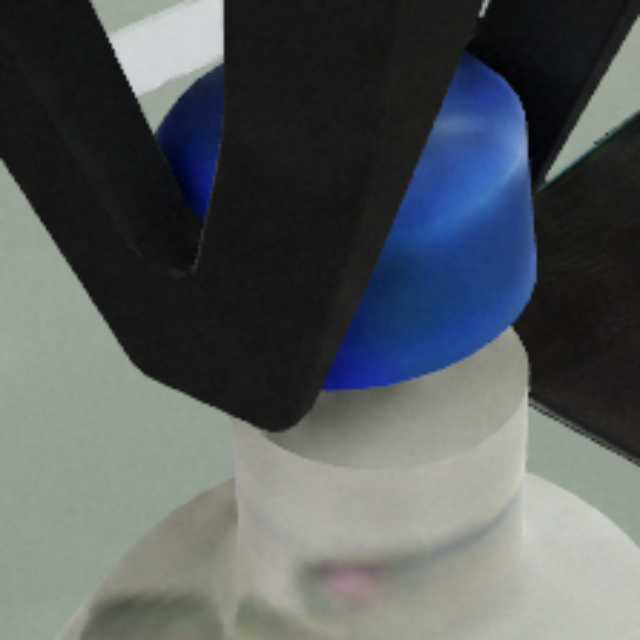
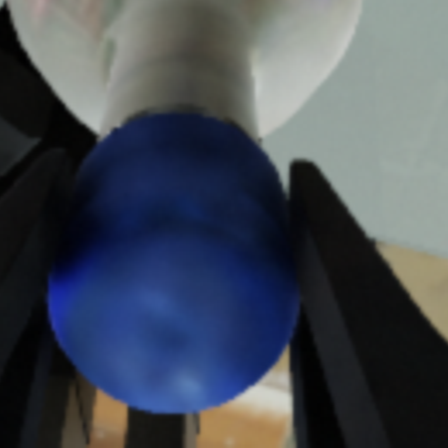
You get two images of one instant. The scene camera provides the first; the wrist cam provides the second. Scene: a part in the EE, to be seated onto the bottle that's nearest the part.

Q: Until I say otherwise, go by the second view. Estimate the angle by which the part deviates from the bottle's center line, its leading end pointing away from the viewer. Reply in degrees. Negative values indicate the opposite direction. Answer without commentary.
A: +6
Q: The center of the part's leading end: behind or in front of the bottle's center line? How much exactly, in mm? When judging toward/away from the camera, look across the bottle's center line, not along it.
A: in front, 2.2 mm
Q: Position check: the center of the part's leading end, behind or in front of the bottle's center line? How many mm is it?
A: in front, 2.2 mm
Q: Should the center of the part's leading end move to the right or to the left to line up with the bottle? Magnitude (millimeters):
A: left, 0.2 mm
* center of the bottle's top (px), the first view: (379,367)
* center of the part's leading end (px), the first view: (357,278)
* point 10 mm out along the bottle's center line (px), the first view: (377,268)
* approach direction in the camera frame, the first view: [-0.03, 0.78, 0.62]
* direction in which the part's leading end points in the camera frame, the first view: [0.06, 0.80, 0.59]
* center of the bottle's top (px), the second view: (178,176)
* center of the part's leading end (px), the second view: (178,211)
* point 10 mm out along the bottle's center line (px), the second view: (175,239)
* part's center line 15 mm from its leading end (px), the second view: (172,314)
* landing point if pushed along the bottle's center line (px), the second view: (180,163)
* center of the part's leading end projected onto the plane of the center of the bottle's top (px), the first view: (359,356)
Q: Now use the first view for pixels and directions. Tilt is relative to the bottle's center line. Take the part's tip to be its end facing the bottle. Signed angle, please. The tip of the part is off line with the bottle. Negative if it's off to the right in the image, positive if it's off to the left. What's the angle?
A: -5°
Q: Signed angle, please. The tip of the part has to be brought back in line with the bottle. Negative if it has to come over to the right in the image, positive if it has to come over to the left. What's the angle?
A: 5°
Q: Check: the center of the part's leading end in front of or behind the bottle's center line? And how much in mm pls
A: behind, 1.5 mm
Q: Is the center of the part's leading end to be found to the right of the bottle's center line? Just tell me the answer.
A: no
